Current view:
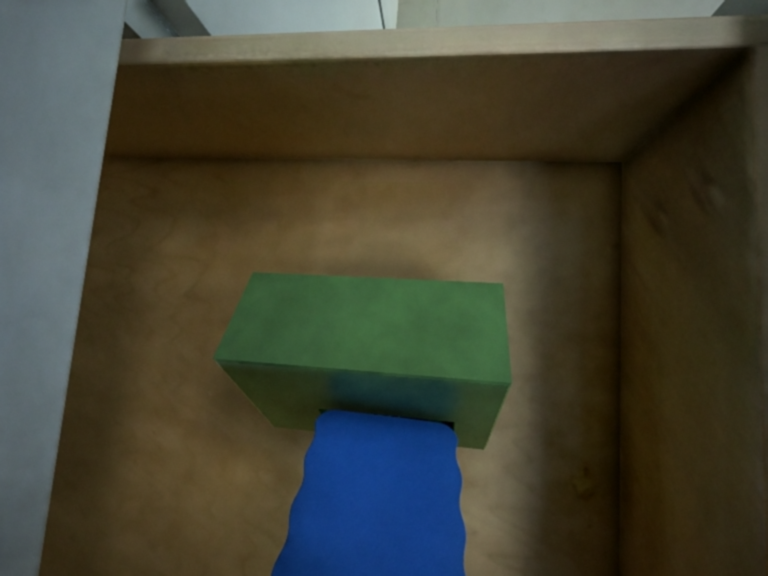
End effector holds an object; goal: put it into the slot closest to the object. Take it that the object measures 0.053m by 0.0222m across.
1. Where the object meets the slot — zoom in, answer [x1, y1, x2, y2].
[240, 296, 520, 576]
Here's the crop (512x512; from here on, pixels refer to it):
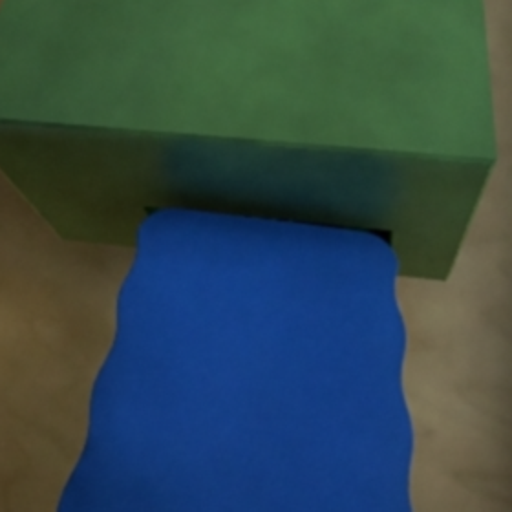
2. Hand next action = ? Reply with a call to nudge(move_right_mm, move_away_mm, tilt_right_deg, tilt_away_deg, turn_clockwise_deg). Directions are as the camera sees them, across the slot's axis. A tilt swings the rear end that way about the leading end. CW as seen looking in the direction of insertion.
nudge(0.1, 5.6, -1, 18, -7)
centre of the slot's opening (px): [270, 237]
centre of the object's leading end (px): [268, 250]
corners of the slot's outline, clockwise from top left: [142, 205], [396, 231], [389, 267], [163, 243]
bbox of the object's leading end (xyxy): [159, 202, 386, 295]
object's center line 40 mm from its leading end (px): [245, 460]
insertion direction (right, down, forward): [0.13, -0.77, 0.62]
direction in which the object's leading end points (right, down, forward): [0.10, -0.55, 0.83]
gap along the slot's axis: 4.6 mm
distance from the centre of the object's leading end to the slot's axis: 5.6 mm
